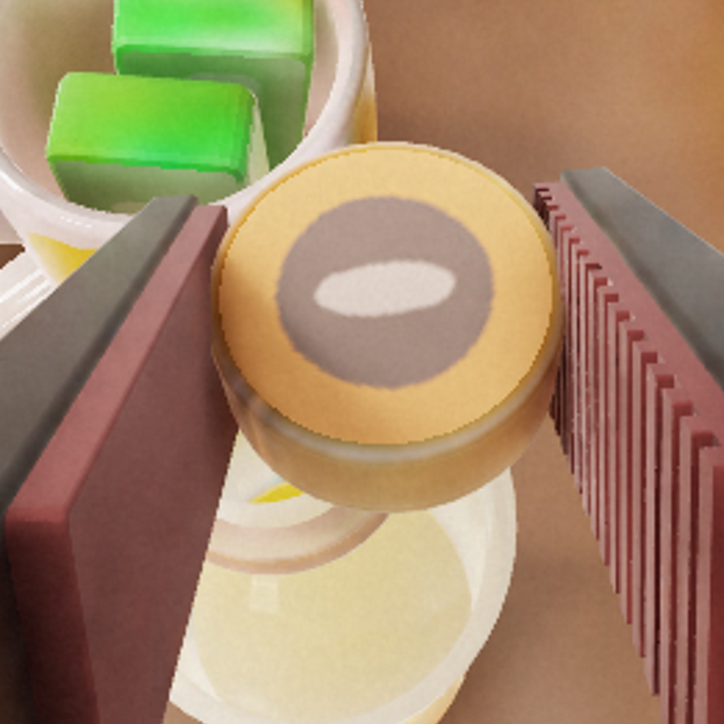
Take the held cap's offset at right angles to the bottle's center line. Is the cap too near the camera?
Yes

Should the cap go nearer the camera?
No

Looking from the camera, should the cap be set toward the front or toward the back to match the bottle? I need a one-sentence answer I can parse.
It should be set toward the back.

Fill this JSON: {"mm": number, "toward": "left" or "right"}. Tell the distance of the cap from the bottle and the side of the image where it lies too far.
{"mm": 14, "toward": "right"}

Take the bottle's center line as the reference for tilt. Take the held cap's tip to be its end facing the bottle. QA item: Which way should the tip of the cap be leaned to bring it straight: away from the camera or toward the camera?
The tip should be leaned 4.6° away from the camera.

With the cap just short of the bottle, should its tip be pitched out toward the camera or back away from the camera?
Back away from the camera

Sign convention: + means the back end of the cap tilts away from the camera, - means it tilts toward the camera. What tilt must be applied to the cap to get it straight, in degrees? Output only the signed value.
-4.6
